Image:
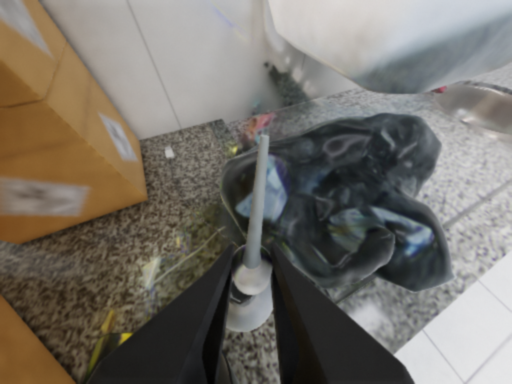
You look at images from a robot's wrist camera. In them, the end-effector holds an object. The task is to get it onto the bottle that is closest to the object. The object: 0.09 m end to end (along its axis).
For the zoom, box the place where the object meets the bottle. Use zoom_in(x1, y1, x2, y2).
zoom_in(190, 210, 310, 330)
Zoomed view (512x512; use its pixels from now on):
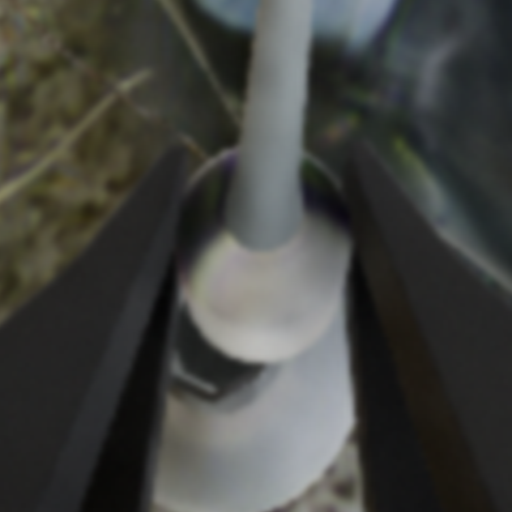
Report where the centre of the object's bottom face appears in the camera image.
(263, 271)
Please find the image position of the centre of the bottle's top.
(213, 326)
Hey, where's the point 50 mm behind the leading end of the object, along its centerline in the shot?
(264, 110)
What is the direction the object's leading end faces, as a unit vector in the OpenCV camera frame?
[-0.02, 0.70, 0.72]
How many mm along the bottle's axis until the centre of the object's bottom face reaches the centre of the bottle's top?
Hard to tell when looking along the axis: probably 1 to 15 mm. A side view would settle it.
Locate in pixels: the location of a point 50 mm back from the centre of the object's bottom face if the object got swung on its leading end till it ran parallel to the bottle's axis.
(259, 205)
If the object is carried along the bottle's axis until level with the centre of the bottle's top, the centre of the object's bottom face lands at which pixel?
(263, 275)
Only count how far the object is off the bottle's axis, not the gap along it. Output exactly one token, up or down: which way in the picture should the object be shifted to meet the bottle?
down
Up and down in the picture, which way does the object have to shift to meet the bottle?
Down
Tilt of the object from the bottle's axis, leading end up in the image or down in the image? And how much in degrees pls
down, 11.4°
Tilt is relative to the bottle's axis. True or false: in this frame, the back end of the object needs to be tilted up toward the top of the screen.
False
